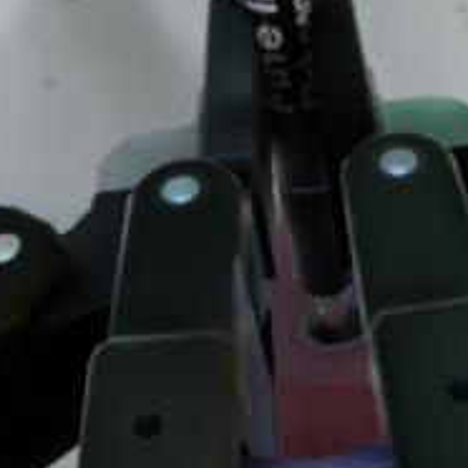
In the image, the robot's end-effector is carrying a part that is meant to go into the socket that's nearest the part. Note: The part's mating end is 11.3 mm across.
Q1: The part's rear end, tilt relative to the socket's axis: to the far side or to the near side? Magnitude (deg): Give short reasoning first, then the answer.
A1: If it were straight, the part would be seen about 50° from end-on
It's seen about 30° from end-on
Its rear end leans 50 - 30 = 20° to the near side, so its leading end points to the far side
=> near side, 20 deg
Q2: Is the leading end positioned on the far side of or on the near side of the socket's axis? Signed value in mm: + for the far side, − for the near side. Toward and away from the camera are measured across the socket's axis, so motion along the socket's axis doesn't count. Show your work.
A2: Leading end at (334, 323), socket at (336, 323)
Gap along the axis ≈ 5.4 mm
Pushed straight in, it lands at (337, 342)
Its miss has a component of 18.5 px to the near side
Scale that way ≈ 3.05 px/mm
Offset = 18.5 / 3.05 = 6.1 mm
=> -6.1
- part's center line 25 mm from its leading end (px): (321, 256)
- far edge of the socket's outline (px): (333, 304)
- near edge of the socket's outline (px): (339, 344)
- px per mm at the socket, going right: 4.7
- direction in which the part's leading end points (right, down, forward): [0.06, 0.71, 0.71]
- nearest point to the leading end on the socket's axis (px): (333, 304)
